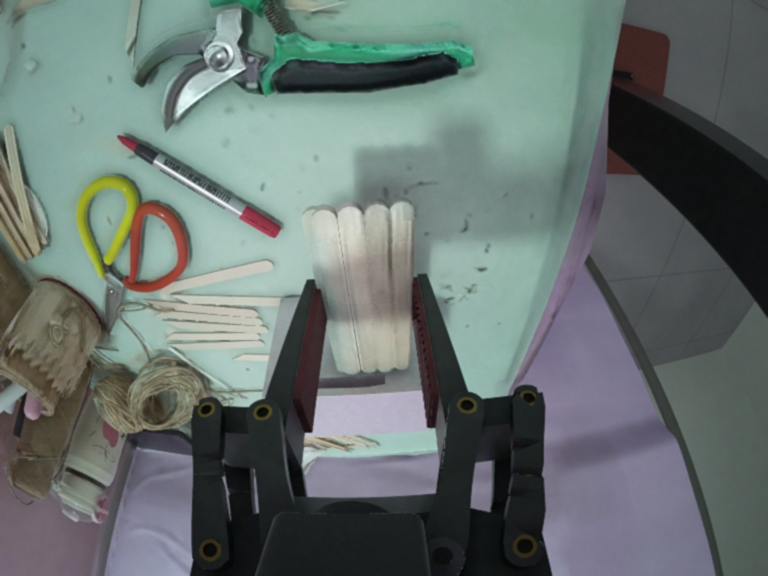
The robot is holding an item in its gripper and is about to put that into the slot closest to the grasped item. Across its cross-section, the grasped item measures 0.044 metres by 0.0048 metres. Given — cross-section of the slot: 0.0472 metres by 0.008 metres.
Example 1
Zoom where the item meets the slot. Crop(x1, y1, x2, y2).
crop(260, 170, 520, 430)
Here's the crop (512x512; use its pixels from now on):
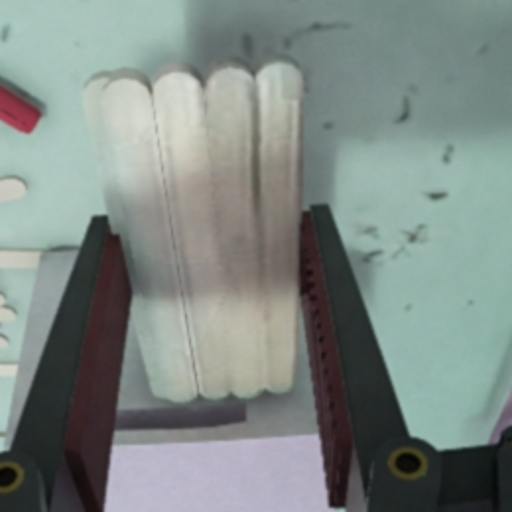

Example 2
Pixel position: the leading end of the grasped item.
[225, 393]

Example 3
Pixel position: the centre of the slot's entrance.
[169, 418]

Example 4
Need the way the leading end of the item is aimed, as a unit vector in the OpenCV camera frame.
[0.04, 0.71, 0.70]

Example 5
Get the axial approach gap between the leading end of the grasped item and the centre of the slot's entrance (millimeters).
2 mm

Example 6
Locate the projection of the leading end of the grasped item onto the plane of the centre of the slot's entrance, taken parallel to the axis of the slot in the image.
[225, 396]

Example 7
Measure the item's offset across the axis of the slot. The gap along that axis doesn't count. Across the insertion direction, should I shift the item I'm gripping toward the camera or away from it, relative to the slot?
I should shift it toward the camera.

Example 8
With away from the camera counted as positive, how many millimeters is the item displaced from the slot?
4 mm

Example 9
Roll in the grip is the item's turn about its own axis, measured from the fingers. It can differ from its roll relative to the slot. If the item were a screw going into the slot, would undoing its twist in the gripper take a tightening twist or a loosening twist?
It would take a tightening twist of 3 degrees.

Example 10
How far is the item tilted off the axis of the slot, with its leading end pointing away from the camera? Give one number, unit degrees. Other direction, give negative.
+1

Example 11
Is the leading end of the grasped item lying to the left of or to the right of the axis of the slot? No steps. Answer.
Right

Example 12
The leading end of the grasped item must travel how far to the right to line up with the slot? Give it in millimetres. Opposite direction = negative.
-18
